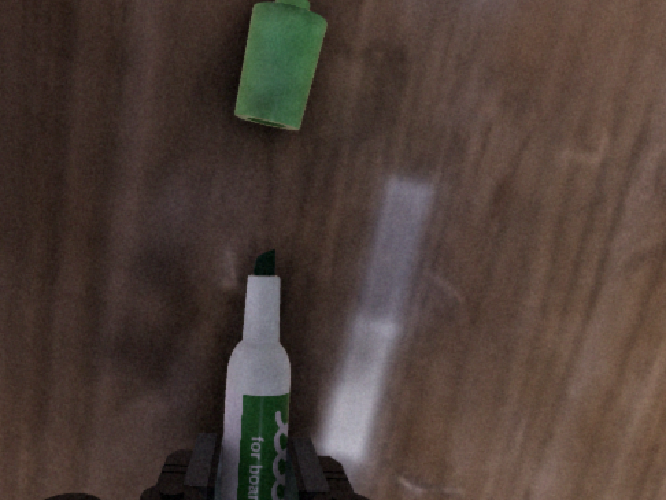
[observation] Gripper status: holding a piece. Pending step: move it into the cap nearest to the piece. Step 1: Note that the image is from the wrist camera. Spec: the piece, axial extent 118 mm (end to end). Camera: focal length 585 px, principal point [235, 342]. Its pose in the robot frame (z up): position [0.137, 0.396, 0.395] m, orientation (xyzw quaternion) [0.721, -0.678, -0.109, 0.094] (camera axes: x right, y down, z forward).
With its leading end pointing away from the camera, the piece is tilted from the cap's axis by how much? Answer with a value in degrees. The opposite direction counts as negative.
7

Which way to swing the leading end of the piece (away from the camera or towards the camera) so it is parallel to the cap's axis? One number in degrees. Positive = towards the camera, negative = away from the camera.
7

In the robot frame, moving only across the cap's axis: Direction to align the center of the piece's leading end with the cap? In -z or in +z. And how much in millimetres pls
Hard to tell from this view: probably between 11.0 mm -z and 4.0 mm +z. I'd look again from closer, or from another side.

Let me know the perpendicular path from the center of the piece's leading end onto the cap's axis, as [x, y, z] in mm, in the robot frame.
[1.1, 7.1, -1.9]

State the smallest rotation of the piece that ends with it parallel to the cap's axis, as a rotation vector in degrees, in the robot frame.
[-1, -8, -10]

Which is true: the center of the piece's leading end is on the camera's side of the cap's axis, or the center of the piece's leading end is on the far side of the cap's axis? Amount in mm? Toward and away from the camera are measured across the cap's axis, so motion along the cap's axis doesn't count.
Unclear from this view: probably between 7.0 mm to the camera's side and 8.0 mm to the far side. A closer look or another angle would help.

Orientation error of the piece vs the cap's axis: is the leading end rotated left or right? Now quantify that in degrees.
Left, 10°

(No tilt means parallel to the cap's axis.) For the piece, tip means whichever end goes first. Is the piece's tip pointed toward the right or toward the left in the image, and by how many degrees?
Toward the left, 10°

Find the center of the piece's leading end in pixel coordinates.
[269, 249]

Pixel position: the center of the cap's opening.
[266, 122]

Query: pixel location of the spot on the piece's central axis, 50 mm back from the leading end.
[258, 445]

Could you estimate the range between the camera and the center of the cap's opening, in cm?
14.7 cm

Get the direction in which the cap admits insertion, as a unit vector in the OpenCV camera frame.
[0.21, -0.94, -0.28]

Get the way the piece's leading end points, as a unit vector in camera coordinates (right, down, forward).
[0.05, -0.99, -0.15]

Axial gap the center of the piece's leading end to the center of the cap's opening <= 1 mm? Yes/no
No

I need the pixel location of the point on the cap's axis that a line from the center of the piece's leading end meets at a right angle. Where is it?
[240, 241]

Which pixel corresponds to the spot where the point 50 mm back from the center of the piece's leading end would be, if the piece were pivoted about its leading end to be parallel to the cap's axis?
[226, 431]

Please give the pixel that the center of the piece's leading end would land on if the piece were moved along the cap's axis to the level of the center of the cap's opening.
[297, 128]
